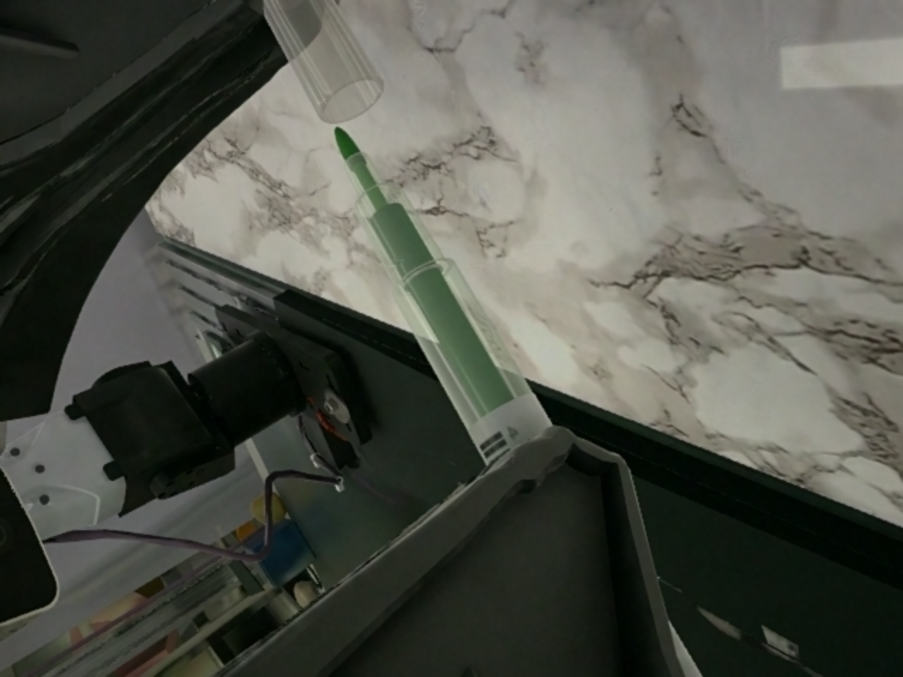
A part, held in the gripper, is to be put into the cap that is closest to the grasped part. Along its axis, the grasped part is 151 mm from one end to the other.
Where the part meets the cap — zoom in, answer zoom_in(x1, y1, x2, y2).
zoom_in(220, 60, 460, 300)
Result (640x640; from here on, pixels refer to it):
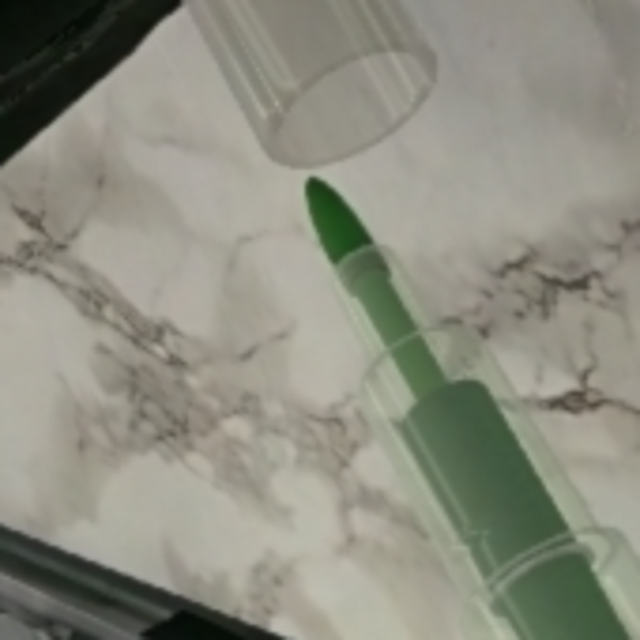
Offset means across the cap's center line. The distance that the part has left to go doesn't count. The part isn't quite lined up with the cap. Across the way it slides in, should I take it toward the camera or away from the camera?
toward
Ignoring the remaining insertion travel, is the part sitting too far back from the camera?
Yes.
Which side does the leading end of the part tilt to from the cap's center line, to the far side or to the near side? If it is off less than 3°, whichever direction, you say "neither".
far side
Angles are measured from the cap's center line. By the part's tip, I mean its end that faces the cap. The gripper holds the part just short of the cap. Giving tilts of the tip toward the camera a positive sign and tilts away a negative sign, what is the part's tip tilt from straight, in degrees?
-7°
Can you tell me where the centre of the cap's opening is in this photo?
(352, 106)
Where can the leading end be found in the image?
(309, 177)
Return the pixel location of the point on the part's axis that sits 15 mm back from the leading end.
(435, 394)
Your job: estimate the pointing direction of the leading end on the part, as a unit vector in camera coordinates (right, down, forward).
[-0.48, -0.84, 0.26]
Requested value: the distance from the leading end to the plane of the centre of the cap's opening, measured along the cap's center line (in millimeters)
0.6
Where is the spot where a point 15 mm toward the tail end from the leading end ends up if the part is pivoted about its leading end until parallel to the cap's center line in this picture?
(441, 405)
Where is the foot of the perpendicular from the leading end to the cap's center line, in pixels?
(358, 116)
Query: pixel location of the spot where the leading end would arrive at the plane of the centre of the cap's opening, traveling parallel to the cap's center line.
(303, 168)
